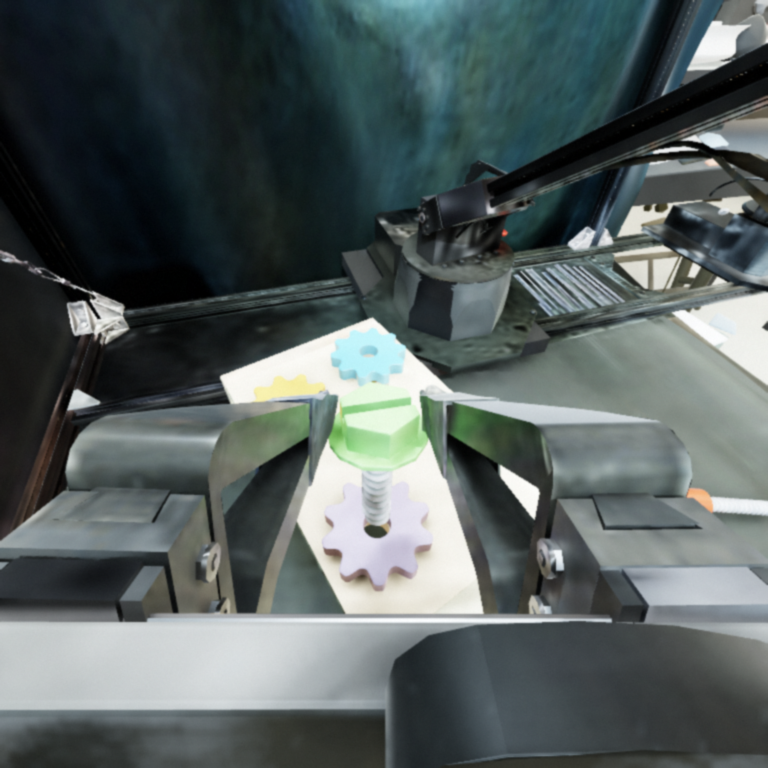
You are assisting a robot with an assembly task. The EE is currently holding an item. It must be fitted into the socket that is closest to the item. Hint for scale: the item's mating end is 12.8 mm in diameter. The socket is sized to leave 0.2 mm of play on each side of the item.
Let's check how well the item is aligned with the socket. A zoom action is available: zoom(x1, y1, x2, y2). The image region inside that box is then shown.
zoom(270, 410, 480, 620)
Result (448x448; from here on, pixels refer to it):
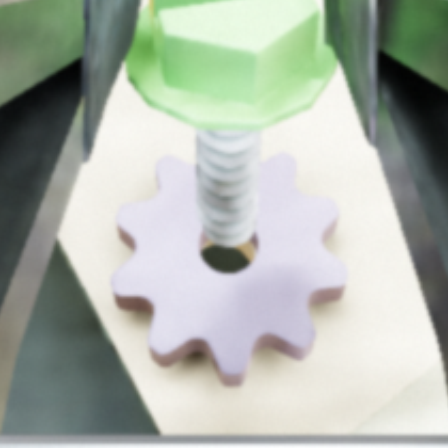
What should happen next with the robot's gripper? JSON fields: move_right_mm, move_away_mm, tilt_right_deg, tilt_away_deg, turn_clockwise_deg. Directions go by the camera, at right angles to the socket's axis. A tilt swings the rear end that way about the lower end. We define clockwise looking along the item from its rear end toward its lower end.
{"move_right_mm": -0.1, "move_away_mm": 7.0, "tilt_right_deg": -1, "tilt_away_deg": -9, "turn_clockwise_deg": 0}
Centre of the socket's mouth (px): (228, 243)
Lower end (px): (228, 223)
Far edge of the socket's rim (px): (228, 215)
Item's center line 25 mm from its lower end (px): (231, 139)
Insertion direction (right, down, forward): [-0.01, 0.70, 0.72]
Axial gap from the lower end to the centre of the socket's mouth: 25 mm
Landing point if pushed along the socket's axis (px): (228, 274)
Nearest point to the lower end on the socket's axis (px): (228, 190)
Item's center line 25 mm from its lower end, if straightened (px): (228, 158)
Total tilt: 9.3°
